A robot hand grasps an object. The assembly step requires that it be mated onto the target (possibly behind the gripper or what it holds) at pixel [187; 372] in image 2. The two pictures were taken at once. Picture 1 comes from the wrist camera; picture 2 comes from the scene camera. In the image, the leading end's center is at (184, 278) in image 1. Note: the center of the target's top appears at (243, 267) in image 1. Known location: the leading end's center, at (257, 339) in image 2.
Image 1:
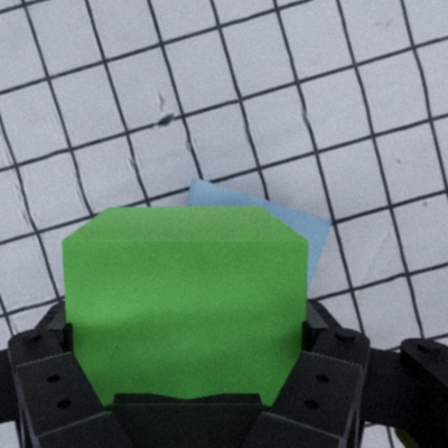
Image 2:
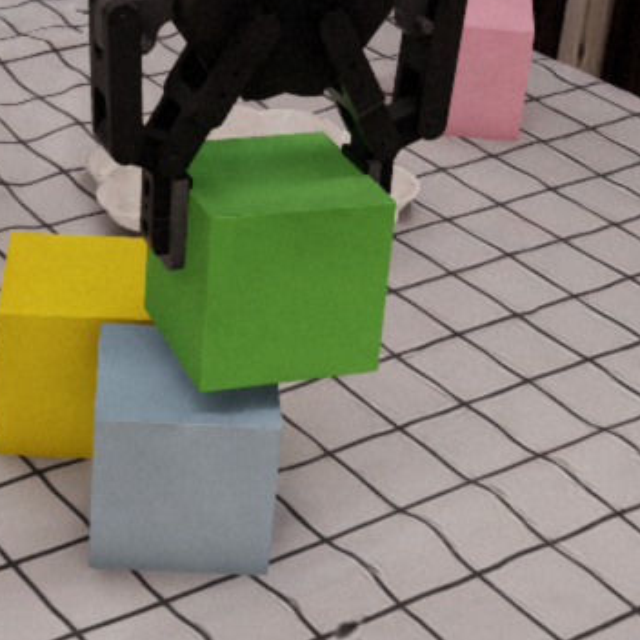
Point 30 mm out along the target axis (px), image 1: (255, 284)
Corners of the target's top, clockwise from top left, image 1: (197, 178), (334, 220), (287, 353), (154, 312)
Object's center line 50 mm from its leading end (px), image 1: (185, 324)
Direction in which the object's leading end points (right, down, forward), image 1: [0.03, -0.13, 0.99]
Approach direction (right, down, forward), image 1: [0.01, -0.08, 1.00]
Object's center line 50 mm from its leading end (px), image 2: (266, 222)
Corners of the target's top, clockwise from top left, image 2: (99, 321), (274, 329), (283, 427), (92, 419)
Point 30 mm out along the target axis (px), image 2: (191, 304)
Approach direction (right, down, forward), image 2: [-0.05, 0.87, 0.48]
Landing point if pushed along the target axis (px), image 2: (255, 358)
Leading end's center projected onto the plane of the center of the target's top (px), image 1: (184, 274)
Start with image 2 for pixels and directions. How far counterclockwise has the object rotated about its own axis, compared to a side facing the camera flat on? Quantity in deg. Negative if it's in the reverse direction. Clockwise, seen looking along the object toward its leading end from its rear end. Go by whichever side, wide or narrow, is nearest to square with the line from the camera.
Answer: 22.7
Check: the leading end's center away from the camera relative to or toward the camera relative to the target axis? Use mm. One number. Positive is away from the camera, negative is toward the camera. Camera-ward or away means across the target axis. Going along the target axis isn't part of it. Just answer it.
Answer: 14
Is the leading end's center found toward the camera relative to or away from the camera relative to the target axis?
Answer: Away
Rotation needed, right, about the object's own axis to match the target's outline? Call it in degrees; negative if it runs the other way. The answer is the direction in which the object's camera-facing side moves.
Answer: -18.2
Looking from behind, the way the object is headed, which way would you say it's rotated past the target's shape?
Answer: Counterclockwise.
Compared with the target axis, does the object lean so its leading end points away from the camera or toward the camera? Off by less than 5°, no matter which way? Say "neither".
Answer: neither
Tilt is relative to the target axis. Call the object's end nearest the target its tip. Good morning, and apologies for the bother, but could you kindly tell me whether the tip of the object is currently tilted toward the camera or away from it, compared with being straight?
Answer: Toward
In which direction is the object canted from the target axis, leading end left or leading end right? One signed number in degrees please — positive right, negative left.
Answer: 0.2
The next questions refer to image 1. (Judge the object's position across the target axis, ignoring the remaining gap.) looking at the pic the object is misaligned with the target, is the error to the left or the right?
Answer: to the left
